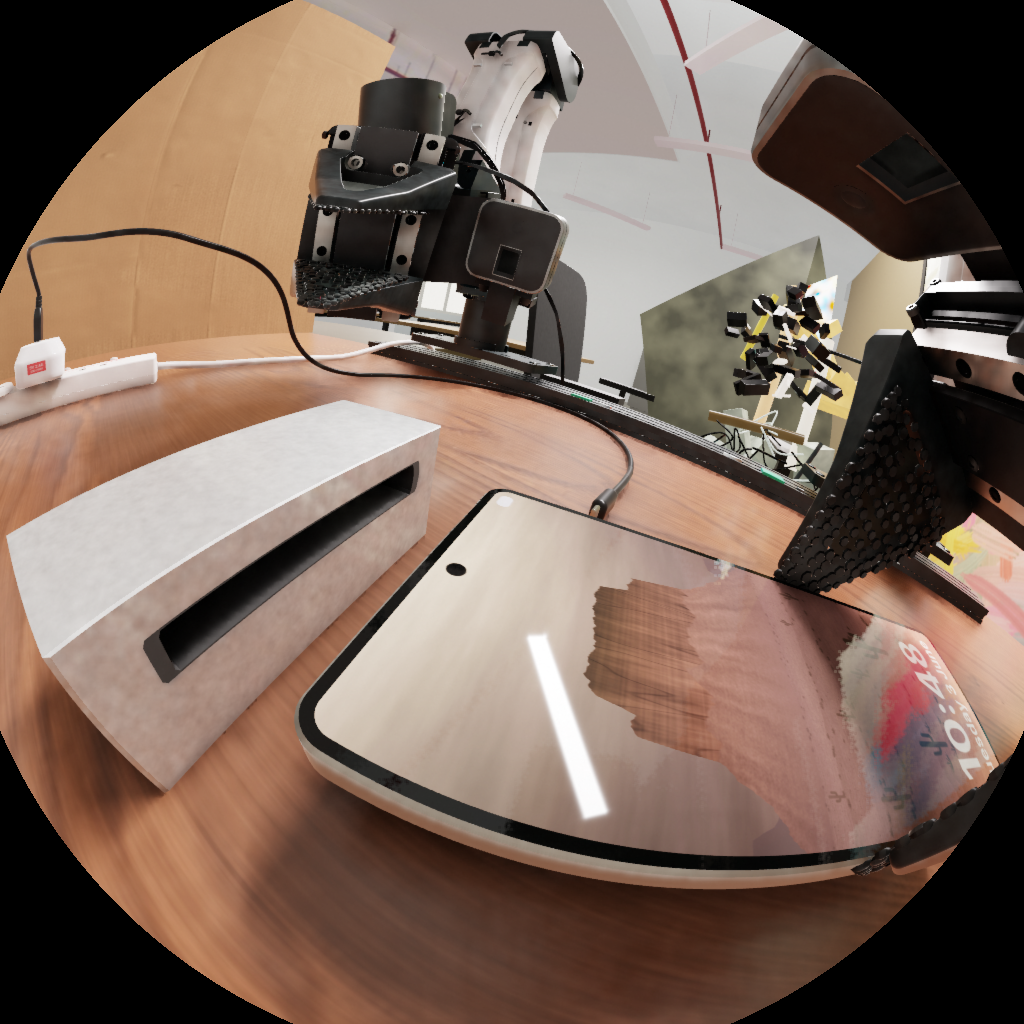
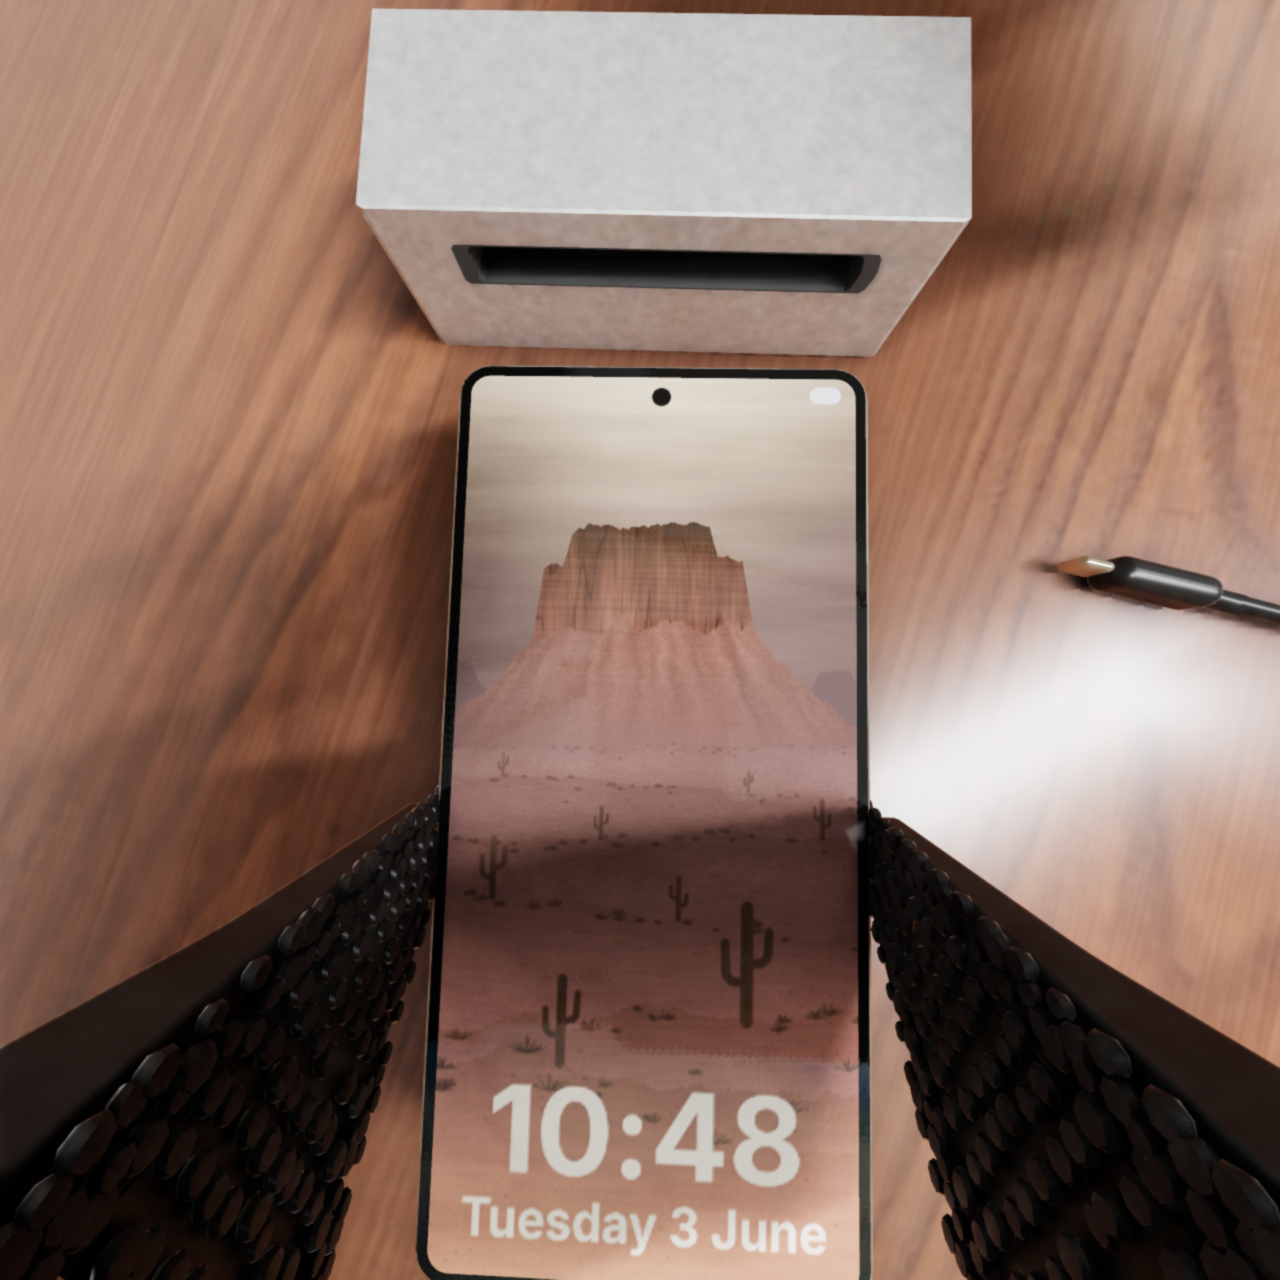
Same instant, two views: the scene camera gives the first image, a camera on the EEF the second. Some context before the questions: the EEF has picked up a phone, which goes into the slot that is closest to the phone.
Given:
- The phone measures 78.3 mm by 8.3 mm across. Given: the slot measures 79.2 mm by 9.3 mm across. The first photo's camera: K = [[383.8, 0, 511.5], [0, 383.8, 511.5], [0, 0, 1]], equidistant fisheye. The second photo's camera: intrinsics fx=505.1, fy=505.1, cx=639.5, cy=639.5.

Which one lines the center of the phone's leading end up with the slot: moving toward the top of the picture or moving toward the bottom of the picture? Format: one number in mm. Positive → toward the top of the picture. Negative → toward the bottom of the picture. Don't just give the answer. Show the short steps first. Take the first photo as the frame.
Leading end at [421, 574], slot at [320, 539]
Gap along the axis ≈ 24.2 mm
Pushed straight in, it lands at [320, 529]
Its miss has a component of 9.1 px toward the top of the picture
Scale that way ≈ 4.82 px/mm
Offset = 9.1 / 4.82 = 1.9 mm
Answer: -1.9

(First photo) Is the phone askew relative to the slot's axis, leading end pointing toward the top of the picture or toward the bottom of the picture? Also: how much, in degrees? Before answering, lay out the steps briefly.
Leading end at [421, 574]
50 mm back along its center line: [683, 663]
If it were straight, that would be at [683, 666]
The difference has a component of 3.2 px toward the top of the picture
At about 5.6 px/mm, that's 3.2 / 5.6 = 0.6 mm
Its rear end leans asin(0.6 / 50) = 1° that way, so its leading end points toward the bottom of the picture
Answer: 1° down

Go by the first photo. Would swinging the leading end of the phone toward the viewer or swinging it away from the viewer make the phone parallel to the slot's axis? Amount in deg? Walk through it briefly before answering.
If it were straight, the phone would be seen about 71° from end-on
It's seen about 71° from end-on
Its rear end leans 71 - 71 = 0°
Answer: 0°

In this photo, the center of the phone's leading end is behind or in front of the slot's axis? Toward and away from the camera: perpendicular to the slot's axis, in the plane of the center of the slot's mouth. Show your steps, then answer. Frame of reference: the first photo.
The first photo: leading end at [421, 574], slot at [320, 539]
The second photo: leading end at [662, 377], slot at [665, 269]
Let g be the gap along the axis, d the offset away from the first photo's camera, and s the offset downward in the first photo
s ≈ -1.9 mm
In the first photo it looks 19.1 mm out along the axis: 0.82 g + 0.57 d + 0.01 s = 19.1
In the second photo it looks 0.3 mm across the axis (right is positive): 0.74 d - 0.67 s = 0.3
Solving: g = 24.2 mm, d = -1.3 mm
Answer: In front
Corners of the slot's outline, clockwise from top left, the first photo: [156, 633], [414, 463], [410, 493], [177, 673]
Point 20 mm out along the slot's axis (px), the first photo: [399, 576]
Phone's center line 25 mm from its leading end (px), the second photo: [659, 500]
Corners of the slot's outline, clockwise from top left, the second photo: [465, 246], [866, 255], [848, 291], [481, 282]
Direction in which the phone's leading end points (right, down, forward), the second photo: [0.03, -1.00, 0.07]
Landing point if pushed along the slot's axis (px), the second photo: [667, 260]
